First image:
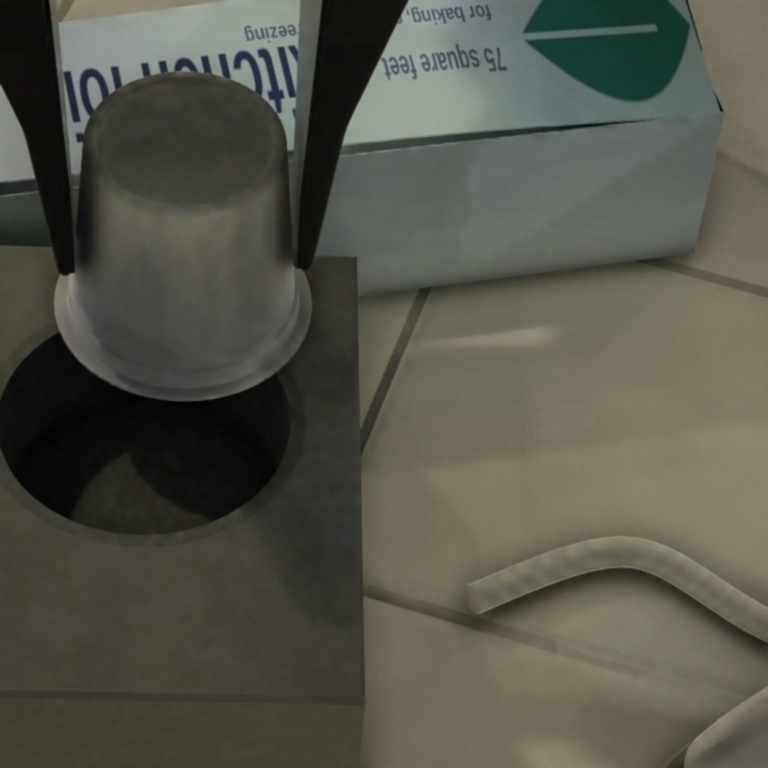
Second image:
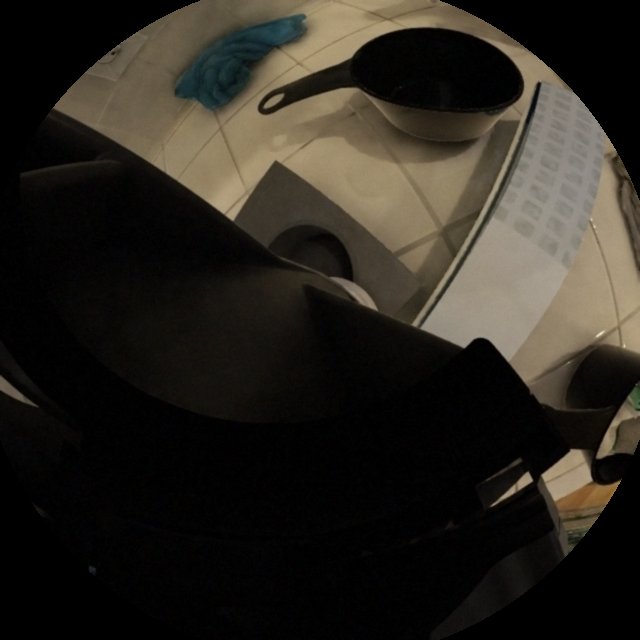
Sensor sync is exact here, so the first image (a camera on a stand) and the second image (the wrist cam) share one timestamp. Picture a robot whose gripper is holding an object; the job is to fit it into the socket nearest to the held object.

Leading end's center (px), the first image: [183, 303]
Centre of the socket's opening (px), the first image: [144, 419]
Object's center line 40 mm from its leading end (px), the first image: [185, 161]
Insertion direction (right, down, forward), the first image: [-0.07, 0.66, 0.75]
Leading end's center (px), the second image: [331, 329]
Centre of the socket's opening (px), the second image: [300, 277]
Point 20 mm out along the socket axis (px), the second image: [278, 277]
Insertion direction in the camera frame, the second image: [0.43, -0.15, 0.89]
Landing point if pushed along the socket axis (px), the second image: [331, 328]
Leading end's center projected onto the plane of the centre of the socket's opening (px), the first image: [183, 305]
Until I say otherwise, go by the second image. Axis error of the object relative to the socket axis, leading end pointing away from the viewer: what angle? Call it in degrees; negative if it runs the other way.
-1
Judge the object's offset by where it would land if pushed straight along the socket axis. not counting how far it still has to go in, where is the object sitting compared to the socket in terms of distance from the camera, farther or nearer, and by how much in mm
nearer, 11.8 mm
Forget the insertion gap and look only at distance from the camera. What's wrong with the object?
Too close to the camera.
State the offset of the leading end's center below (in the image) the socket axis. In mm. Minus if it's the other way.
28.6
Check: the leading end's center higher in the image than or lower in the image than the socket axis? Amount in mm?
Lower, 28.6 mm
